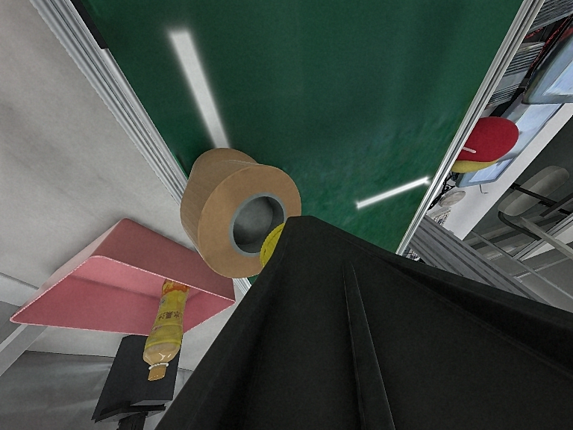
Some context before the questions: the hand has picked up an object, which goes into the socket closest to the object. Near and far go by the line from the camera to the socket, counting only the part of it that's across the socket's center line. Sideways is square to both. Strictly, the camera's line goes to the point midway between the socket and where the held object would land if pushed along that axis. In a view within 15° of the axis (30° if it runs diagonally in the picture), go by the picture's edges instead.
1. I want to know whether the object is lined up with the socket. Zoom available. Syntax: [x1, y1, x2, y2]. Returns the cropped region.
[190, 160, 340, 310]
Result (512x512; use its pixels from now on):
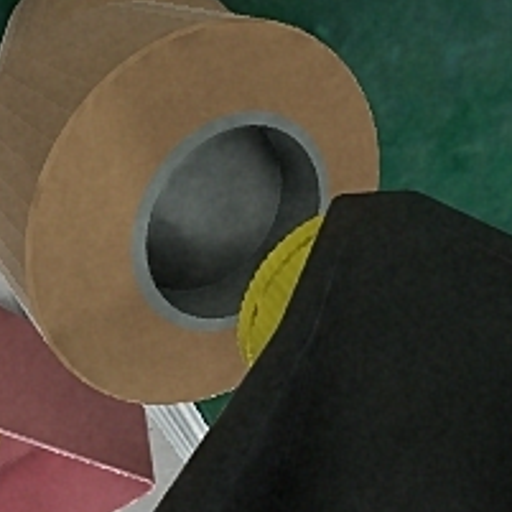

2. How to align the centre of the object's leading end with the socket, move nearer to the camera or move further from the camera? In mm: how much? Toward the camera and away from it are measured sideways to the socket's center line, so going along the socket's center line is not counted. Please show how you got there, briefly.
Leading end at (329, 299), socket at (242, 225)
Gap along the axis ≈ 17.6 mm
Pushed straight in, it lands at (262, 256)
Its miss has a component of 33.8 px further from the camera
Scale that way ≈ 4.33 px/mm
Offset = 33.8 / 4.33 = 7.8 mm
Final answer: Nearer, 7.8 mm

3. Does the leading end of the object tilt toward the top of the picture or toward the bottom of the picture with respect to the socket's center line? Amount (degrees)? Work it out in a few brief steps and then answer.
Leading end at (329, 299)
10 mm back along its center line: (369, 336)
If it were straight, that would be at (376, 329)
The difference has a component of 8.9 px toward the bottom of the picture
At about 7.15 px/mm, that's 8.9 / 7.15 = 1.2 mm
Its tail end leans asin(1.2 / 10) = 7° that way, so its leading end points toward the top of the picture
Final answer: Up, 7°

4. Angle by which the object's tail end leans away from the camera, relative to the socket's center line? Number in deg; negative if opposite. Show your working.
Leading end at (329, 299)
10 mm back along its center line: (369, 336)
If it were straight, that would be at (376, 329)
The difference has a component of 2.1 px nearer to the camera
At about 3.9 px/mm, that's 2.1 / 3.9 = 0.5 mm
Its tail end leans asin(0.5 / 10) = 3° that way, so its leading end points further from the camera
Final answer: -3

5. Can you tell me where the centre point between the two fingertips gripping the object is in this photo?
(394, 277)

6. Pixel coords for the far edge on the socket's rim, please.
(300, 262)

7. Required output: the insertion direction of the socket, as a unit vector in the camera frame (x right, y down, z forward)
[-0.66, -0.30, 0.69]

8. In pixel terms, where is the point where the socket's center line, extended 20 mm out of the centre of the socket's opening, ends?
(321, 273)

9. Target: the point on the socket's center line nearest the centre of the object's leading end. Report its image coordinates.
(310, 266)
